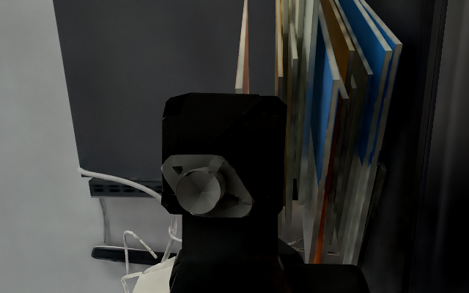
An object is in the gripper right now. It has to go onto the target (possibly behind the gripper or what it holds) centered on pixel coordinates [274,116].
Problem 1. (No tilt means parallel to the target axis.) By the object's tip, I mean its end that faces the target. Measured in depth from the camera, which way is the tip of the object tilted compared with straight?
Away from the camera
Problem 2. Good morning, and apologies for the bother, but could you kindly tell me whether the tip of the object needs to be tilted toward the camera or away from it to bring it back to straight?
Toward
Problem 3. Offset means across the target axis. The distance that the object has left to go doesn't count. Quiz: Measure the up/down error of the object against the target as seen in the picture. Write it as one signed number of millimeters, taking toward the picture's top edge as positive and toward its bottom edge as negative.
-12.9 mm
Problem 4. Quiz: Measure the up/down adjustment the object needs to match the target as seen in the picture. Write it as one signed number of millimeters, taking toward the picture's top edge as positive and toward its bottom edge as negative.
+12.9 mm
